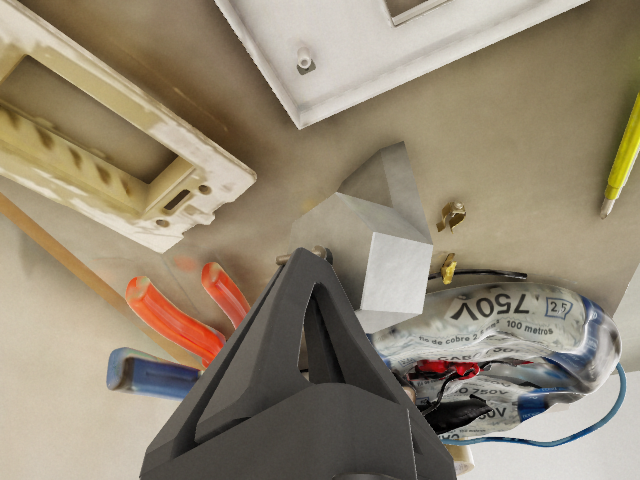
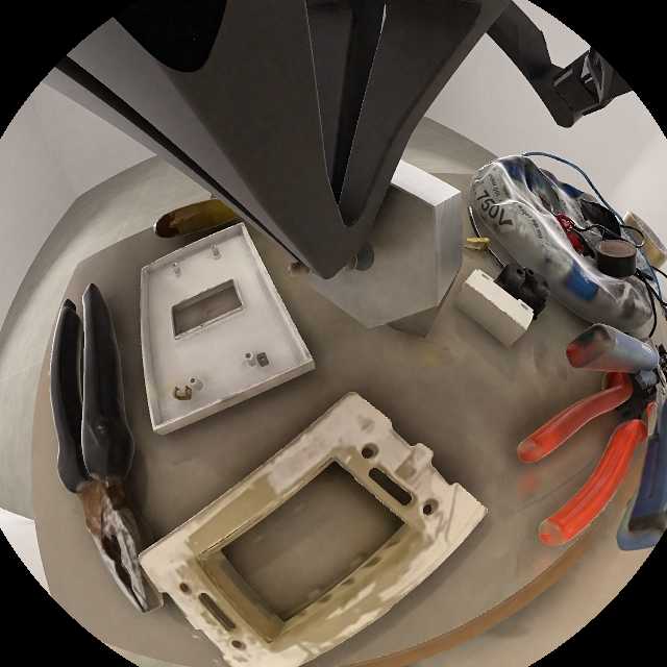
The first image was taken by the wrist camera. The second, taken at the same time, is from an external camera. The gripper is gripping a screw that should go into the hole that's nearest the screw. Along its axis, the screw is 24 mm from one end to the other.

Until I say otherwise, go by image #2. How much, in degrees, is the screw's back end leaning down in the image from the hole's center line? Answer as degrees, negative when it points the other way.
-13

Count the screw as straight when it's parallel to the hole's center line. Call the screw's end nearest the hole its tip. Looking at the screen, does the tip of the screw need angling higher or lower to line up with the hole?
Higher

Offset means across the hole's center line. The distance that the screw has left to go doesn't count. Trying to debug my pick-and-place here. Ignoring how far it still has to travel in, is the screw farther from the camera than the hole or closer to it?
Farther

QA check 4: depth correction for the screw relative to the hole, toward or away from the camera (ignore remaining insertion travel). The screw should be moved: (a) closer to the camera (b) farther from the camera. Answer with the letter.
a

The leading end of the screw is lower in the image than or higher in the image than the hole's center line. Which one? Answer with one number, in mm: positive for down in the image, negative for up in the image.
0

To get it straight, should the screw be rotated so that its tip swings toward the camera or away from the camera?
Toward the camera

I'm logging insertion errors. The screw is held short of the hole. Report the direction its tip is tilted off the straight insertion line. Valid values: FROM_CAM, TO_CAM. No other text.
FROM_CAM

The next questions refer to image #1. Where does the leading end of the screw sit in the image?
(321, 253)

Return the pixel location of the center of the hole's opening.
(323, 261)

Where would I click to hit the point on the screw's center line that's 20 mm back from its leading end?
(285, 259)

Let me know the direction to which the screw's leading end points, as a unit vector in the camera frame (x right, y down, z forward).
[0.60, -0.08, 0.79]

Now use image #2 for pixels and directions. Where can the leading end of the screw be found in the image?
(349, 260)

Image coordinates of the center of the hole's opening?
(357, 253)

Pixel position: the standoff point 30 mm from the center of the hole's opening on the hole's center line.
(282, 304)

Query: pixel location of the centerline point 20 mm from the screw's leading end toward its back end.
(303, 267)

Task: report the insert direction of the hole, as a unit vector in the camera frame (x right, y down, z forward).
[0.58, -0.55, 0.60]

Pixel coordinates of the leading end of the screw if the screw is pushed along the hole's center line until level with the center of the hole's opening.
(351, 258)

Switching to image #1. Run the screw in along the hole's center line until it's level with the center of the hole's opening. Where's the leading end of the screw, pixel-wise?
(323, 253)

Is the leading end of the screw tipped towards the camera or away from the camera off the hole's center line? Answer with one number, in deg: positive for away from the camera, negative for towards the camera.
13
